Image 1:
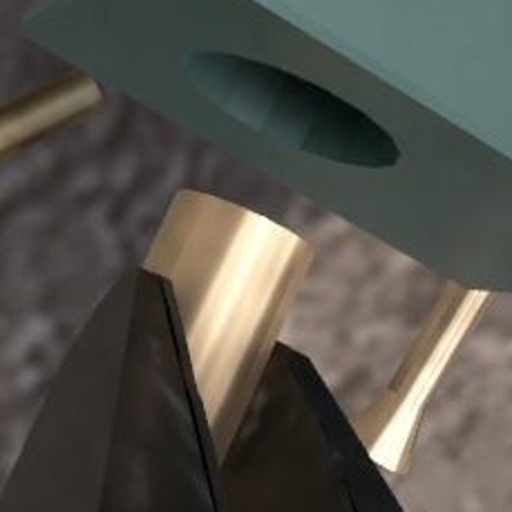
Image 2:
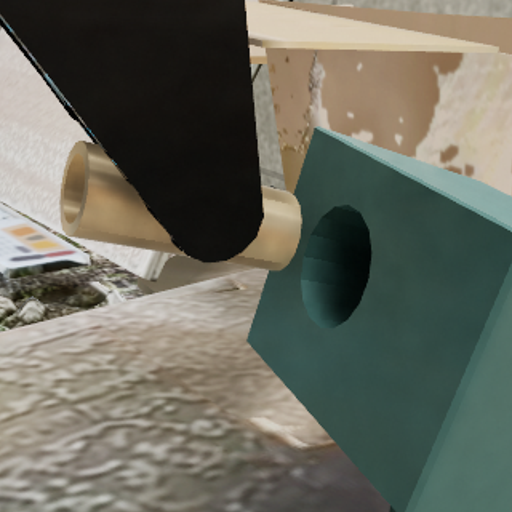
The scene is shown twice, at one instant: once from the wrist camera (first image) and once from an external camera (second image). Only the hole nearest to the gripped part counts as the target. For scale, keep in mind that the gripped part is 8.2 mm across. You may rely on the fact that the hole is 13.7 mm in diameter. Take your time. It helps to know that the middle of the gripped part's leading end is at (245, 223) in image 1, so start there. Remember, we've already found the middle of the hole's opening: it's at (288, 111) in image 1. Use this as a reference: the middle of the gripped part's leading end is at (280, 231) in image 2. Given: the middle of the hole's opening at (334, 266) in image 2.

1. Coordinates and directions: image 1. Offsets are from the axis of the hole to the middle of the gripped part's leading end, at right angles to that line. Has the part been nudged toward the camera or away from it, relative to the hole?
Toward it
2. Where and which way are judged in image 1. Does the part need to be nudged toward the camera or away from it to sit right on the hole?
Away from it
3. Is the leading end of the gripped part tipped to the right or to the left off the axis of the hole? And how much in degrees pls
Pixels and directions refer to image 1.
left, 1°
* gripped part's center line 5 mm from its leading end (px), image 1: (208, 305)
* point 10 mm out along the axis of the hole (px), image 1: (216, 266)
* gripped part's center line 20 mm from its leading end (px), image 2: (82, 190)
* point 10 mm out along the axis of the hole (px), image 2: (253, 250)
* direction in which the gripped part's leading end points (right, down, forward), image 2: [0.77, 0.06, 0.64]
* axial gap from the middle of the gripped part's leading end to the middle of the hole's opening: 0.0075 m
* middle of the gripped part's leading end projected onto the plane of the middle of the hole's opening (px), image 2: (339, 244)
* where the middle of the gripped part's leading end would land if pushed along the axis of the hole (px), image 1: (300, 104)
